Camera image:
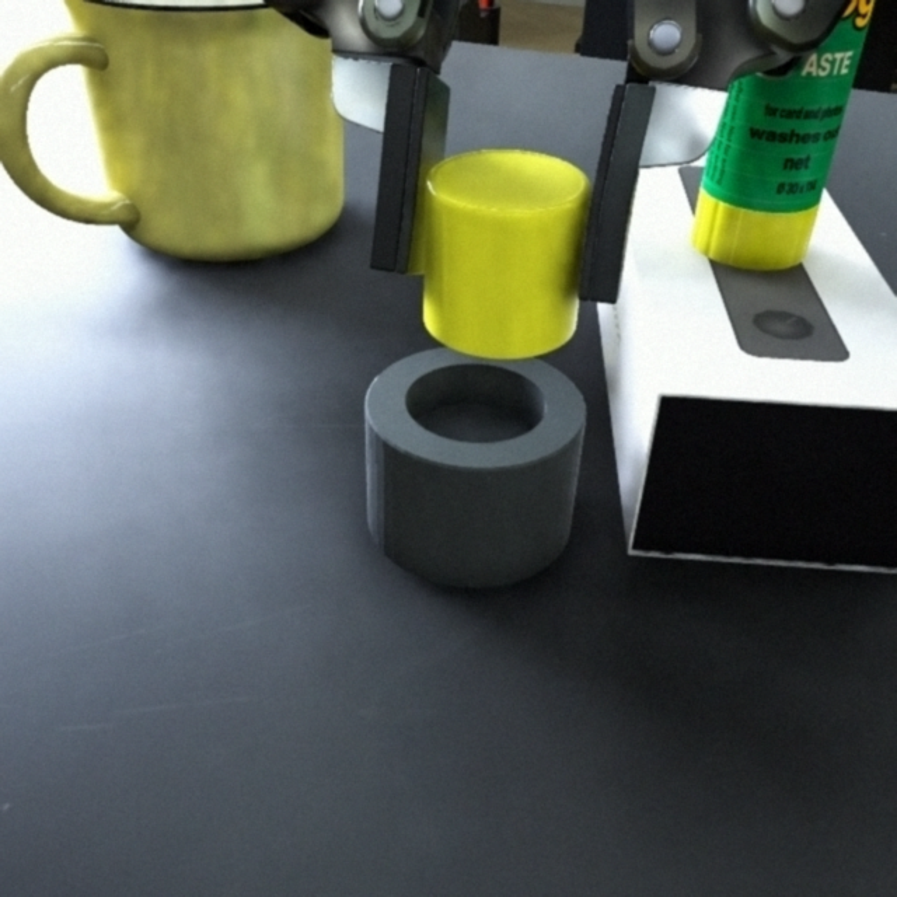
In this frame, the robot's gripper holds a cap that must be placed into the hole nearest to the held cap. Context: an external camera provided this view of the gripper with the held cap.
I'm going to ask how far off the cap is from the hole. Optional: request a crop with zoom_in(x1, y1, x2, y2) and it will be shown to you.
zoom_in(280, 70, 810, 600)
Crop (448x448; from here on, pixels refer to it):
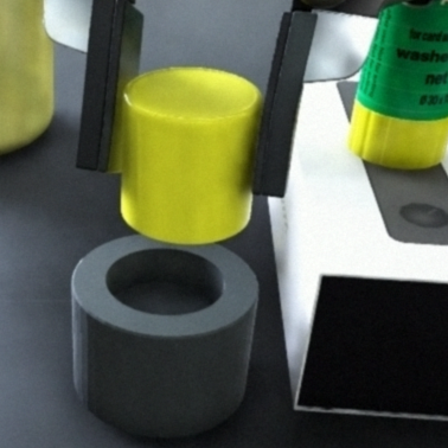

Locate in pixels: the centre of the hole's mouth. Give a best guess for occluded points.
[165, 279]

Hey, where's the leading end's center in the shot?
[185, 210]

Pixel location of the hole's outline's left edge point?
[105, 276]

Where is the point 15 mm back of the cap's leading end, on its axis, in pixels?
[189, 151]

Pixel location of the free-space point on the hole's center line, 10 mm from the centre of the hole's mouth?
[167, 247]

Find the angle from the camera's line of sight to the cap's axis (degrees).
60.1

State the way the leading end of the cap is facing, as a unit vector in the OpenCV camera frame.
[-0.02, 0.79, 0.61]

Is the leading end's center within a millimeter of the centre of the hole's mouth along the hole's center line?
No

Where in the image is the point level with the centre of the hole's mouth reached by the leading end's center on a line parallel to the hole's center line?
[179, 300]

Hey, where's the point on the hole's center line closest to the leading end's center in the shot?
[170, 191]

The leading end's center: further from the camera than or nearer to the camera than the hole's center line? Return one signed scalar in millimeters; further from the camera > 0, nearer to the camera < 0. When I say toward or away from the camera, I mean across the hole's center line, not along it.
-9

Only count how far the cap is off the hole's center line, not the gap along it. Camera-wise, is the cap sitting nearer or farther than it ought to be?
nearer

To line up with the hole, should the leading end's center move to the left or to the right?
Left

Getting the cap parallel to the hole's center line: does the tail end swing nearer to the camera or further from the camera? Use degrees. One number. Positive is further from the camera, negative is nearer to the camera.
1.1
